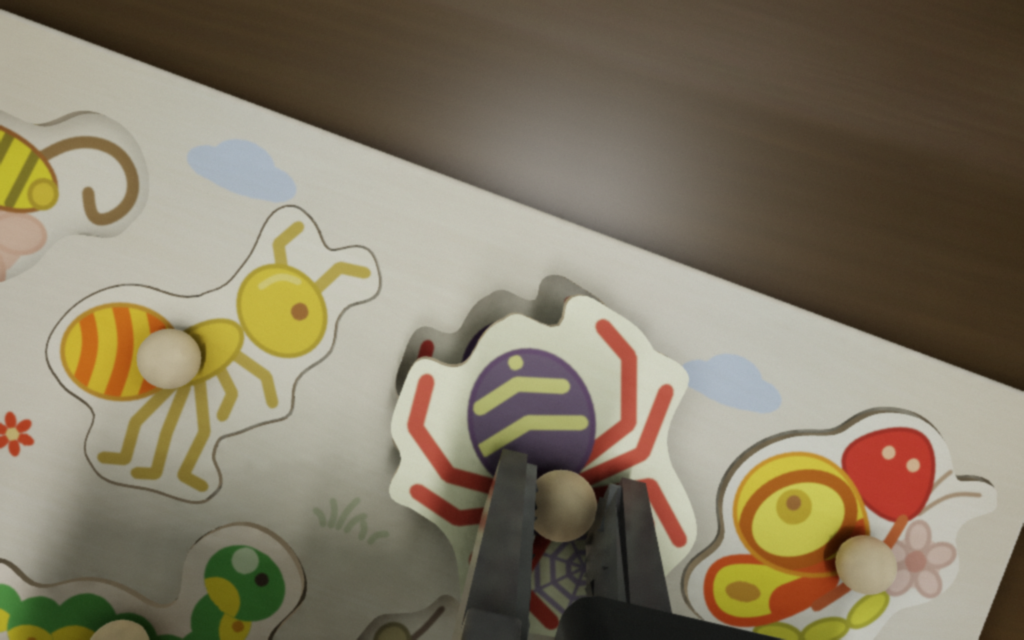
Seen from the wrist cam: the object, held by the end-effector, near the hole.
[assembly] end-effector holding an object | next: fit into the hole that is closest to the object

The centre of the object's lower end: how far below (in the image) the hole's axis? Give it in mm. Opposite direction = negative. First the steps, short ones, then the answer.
Leading end at (551, 466), hole at (531, 424)
Gap along the axis ≈ 29.8 mm
Pushed straight in, it lands at (538, 436)
Its miss has a component of 12.1 px toward the bottom of the picture
Scale that way ≈ 4.44 px/mm
Offset = 12.1 / 4.44 = 2.7 mm
Final answer: 2.7
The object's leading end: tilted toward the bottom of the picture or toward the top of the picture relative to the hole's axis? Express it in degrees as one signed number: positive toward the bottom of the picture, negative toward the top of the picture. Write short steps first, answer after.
Leading end at (551, 466)
10 mm back along its center line: (557, 481)
If it were straight, that would be at (556, 478)
The difference has a component of 2.9 px toward the bottom of the picture
At about 5.55 px/mm, that's 2.9 / 5.55 = 0.5 mm
Its rear end leans asin(0.5 / 10) = 3° that way, so its leading end points toward the top of the picture
Final answer: -3
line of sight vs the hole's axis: 11 deg
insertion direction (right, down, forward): [-0.05, -0.06, 1.00]
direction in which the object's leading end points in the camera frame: [-0.06, -0.11, 0.99]
